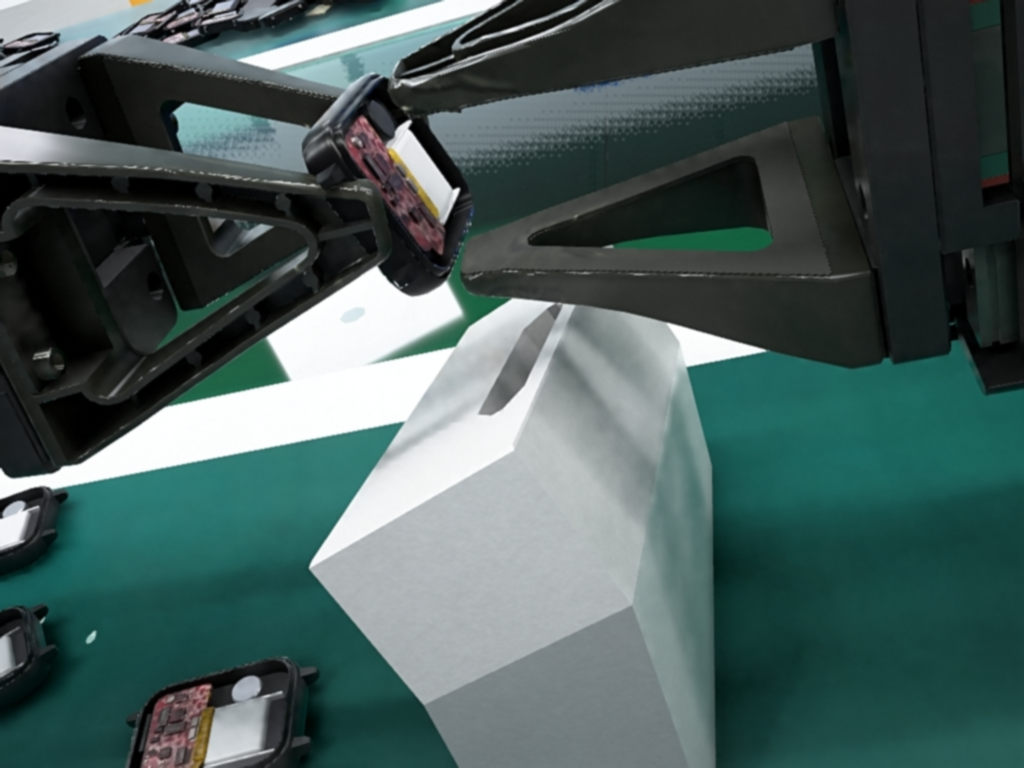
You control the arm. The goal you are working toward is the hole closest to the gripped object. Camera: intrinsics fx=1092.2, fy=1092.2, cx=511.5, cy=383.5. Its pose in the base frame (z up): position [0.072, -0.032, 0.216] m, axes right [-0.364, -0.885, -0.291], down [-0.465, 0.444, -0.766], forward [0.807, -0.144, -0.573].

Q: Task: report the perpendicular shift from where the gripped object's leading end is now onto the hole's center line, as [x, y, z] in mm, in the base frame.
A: [-2.4, 0.2, 1.0]

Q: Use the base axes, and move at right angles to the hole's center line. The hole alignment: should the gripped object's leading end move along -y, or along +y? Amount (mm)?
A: 0.2 mm +y

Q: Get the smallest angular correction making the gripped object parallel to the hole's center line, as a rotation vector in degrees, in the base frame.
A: [0, 9, -2]

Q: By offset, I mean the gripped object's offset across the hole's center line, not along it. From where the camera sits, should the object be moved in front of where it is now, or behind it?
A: in front

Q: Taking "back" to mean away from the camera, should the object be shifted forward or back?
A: forward

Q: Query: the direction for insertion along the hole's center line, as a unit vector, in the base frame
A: [-0.40, -0.20, -0.89]

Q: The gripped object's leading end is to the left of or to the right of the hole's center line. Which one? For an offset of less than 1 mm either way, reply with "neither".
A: neither

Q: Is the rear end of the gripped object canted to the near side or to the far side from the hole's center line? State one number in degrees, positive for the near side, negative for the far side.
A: 8.9

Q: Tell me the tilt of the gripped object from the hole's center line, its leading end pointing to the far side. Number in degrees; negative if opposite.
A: 8.9

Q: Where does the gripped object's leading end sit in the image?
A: [449, 255]

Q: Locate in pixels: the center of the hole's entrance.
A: [523, 355]

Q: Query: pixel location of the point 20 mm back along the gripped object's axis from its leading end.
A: [390, 176]

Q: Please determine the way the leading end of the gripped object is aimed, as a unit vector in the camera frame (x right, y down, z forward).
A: [0.56, 0.74, 0.37]

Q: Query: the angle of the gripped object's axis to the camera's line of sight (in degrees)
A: 75.8

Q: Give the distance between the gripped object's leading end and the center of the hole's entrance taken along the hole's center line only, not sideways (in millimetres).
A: 25.4

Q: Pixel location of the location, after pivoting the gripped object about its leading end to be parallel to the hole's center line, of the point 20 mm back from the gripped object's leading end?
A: [389, 175]

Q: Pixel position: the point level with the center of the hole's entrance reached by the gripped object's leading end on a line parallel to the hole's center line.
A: [521, 353]

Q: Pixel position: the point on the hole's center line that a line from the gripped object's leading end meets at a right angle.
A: [450, 256]
